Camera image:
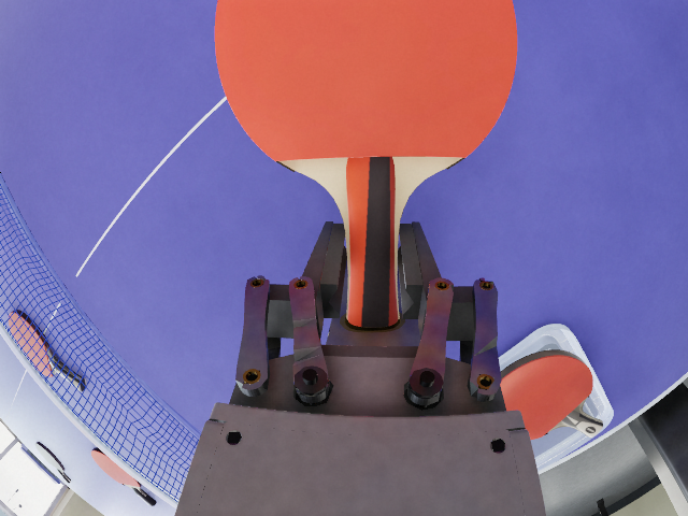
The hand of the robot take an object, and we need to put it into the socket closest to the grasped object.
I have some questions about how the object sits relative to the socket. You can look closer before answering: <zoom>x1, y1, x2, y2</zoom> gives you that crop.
<zoom>270, 120, 540, 390</zoom>
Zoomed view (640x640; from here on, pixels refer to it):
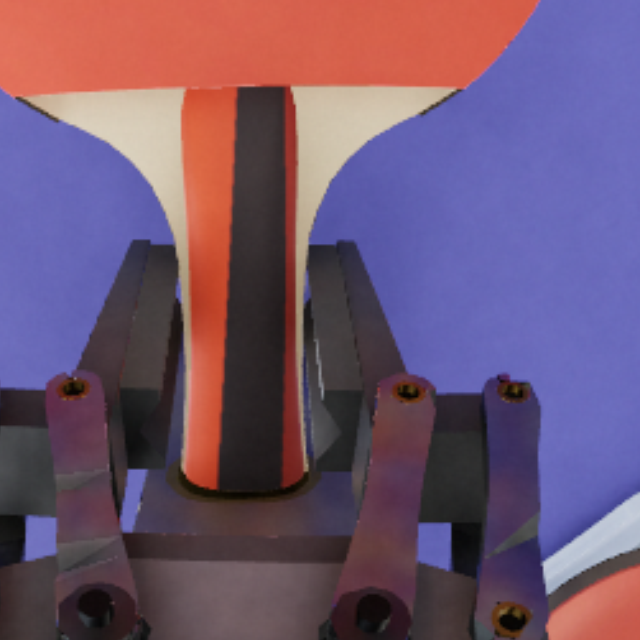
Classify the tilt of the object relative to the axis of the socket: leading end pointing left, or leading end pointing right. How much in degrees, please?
1° left
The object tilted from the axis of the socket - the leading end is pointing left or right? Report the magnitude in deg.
1° left
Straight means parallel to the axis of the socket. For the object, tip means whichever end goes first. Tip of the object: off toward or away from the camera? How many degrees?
Away, 6°
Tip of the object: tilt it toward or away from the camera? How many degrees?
Toward, 6°
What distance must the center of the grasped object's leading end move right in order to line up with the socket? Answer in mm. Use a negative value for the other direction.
-0.3
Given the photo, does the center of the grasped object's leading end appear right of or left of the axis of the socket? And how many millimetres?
0.3 mm right
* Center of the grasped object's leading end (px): (244, 466)
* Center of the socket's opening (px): (243, 472)
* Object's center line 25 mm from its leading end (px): (244, 389)
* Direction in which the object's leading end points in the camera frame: [0.05, 0.89, 0.46]
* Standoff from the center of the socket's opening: 2.2 mm
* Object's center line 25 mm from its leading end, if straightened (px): (242, 384)
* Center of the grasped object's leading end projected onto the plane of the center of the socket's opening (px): (244, 472)
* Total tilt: 6°
